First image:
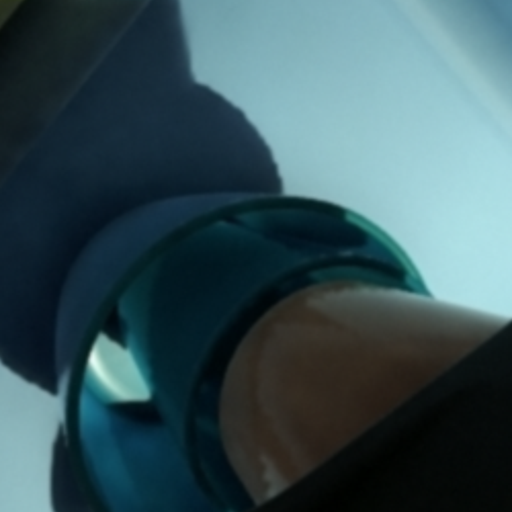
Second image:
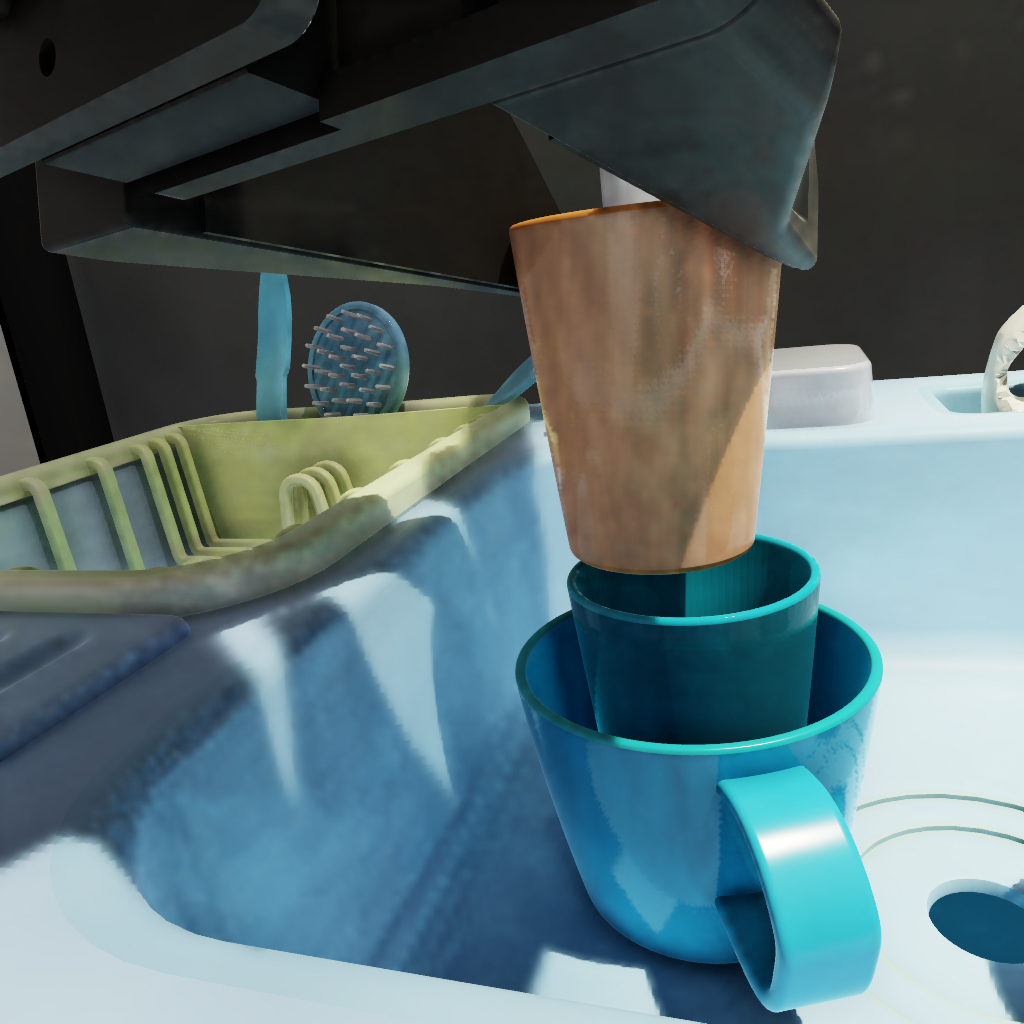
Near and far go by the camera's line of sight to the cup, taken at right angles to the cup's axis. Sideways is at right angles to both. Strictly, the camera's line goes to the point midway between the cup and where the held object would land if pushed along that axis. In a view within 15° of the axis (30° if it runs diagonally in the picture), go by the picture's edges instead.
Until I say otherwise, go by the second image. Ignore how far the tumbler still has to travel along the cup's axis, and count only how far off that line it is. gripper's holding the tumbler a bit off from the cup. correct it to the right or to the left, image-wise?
to the right
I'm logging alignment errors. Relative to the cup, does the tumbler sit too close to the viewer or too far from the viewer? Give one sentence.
It sits too far from the viewer.
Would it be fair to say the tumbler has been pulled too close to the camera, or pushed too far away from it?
pushed
